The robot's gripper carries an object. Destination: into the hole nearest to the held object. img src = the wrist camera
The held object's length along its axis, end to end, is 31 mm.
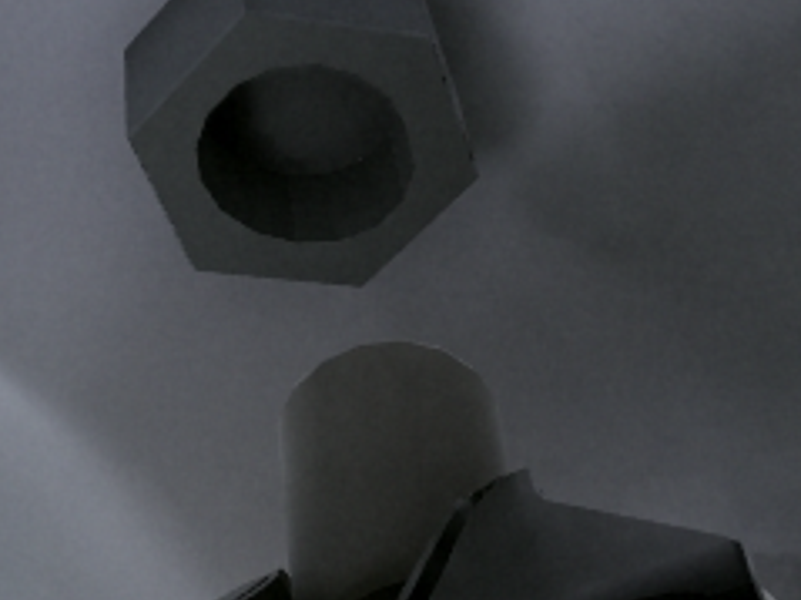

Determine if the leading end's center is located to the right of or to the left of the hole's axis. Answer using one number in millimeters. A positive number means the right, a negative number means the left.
+4.3

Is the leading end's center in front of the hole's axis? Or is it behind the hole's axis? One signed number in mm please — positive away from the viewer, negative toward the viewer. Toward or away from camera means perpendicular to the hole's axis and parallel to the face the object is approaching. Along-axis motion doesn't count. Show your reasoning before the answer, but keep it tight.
Leading end at (389, 416), hole at (307, 159)
Gap along the axis ≈ 30.3 mm
Pushed straight in, it lands at (359, 246)
Its miss has a component of 94.6 px away from the viewer
Scale that way ≈ 6.87 px/mm
Offset = 94.6 / 6.87 = 13.8 mm
Final answer: +13.8

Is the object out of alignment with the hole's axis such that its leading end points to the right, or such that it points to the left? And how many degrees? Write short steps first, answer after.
Leading end at (389, 416)
20 mm back along its center line: (414, 553)
If it were straight, that would be at (414, 551)
The difference has a component of 0.0 px to the left
At about 10.05 px/mm, that's 0.0 / 10.05 = 0.0 mm
Its rear end leans asin(0.0 / 20) = 0° that way
Final answer: 0°
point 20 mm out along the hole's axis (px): (323, 265)
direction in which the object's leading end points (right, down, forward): [-0.13, -0.65, 0.74]
